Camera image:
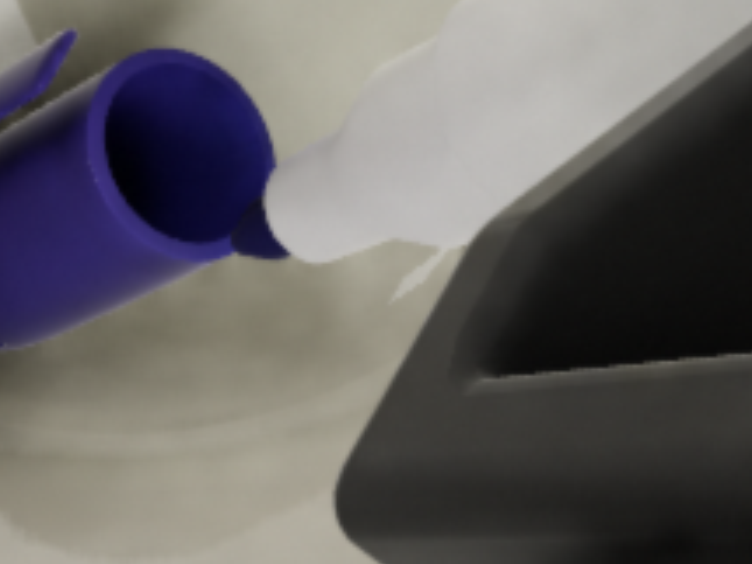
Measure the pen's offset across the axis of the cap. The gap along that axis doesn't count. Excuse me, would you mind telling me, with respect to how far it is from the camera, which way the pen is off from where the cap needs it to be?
Too near the camera
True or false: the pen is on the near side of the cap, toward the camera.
True
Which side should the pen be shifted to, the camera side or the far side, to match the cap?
The far side, 5 mm.
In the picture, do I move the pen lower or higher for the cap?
Move it higher in the picture.
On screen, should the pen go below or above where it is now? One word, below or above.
above
